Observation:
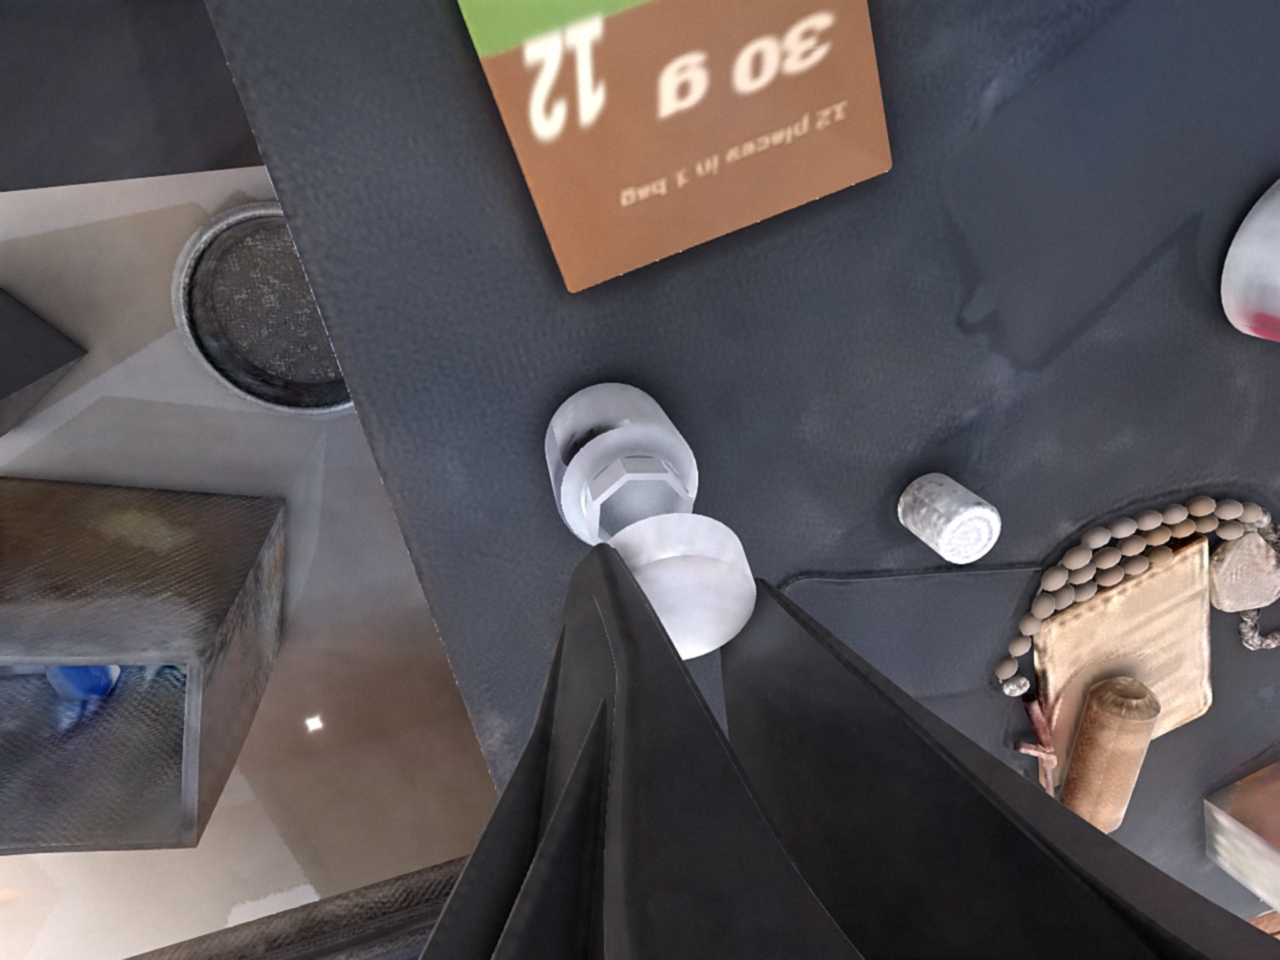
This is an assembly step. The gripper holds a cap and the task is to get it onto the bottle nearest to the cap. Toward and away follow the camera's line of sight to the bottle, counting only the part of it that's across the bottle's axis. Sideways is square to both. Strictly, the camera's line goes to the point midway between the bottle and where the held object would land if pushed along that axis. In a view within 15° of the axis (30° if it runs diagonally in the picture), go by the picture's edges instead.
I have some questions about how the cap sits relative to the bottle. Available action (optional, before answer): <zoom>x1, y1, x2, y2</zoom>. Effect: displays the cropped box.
<zoom>540, 420, 790, 670</zoom>
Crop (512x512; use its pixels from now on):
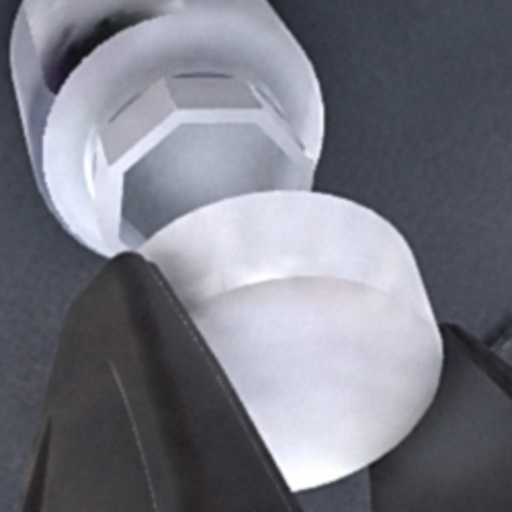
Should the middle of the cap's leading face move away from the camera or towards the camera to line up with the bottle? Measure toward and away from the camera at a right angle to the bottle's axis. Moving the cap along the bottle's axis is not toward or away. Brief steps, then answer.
Leading end at (260, 297), bottle at (210, 204)
Gap along the axis ≈ 18.5 mm
Pushed straight on, it lands at (212, 195)
Its miss has a component of 7.1 px towards the camera
Scale that way ≈ 8.7 px/mm
Offset = 7.1 / 8.7 = 0.8 mm
=> away
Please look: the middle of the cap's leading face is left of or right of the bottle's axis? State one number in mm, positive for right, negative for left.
0.6
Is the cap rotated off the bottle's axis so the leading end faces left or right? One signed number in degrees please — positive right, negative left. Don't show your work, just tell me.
9
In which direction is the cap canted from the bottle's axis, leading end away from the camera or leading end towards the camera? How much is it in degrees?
towards, 10 deg
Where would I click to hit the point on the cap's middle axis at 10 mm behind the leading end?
(279, 386)
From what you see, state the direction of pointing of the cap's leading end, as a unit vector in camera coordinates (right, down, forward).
[-0.13, -0.62, 0.77]
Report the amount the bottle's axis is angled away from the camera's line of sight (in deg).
32 deg
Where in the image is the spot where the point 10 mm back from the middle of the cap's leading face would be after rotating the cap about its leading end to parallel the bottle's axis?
(291, 365)
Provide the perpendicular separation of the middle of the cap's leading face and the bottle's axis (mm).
1.0 mm
